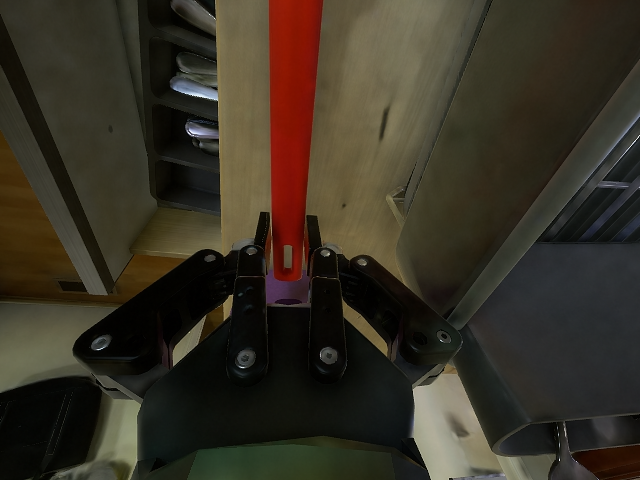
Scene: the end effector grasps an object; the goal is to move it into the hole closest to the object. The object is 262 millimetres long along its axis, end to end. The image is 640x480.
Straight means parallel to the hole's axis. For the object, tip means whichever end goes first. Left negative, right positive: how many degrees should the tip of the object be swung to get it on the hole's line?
3.3°
